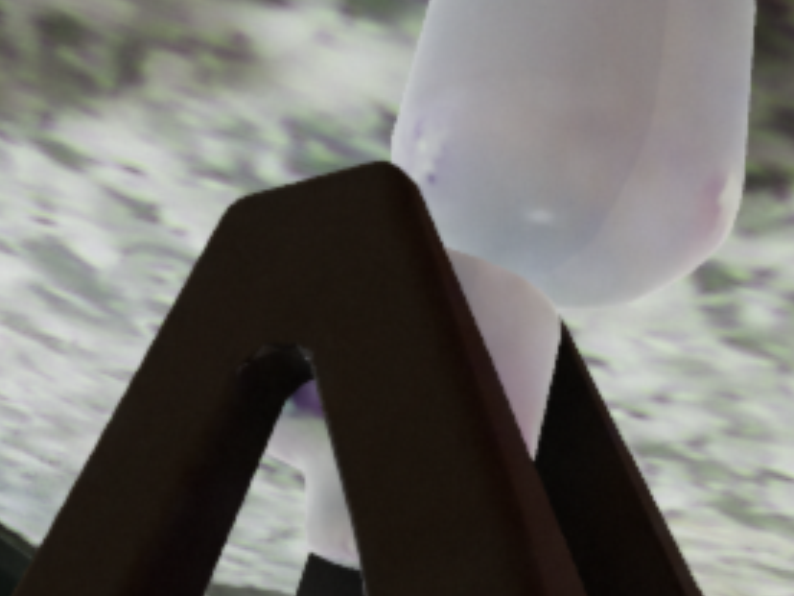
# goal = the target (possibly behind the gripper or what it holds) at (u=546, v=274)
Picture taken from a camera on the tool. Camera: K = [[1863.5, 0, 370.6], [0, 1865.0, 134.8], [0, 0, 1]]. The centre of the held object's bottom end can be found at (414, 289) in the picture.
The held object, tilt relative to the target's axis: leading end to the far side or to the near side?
Near side
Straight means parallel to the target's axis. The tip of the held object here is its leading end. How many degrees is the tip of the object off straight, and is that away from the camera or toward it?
5°, toward the camera
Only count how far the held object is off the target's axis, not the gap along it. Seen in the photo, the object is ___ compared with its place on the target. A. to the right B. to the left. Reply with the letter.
B
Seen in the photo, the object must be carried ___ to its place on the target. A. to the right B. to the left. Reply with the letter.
A
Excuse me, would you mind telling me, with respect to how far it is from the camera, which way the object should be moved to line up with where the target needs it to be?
Farther from the camera
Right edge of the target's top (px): (650, 294)
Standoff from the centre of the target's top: 7.9 mm
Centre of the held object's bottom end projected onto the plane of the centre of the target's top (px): (433, 198)
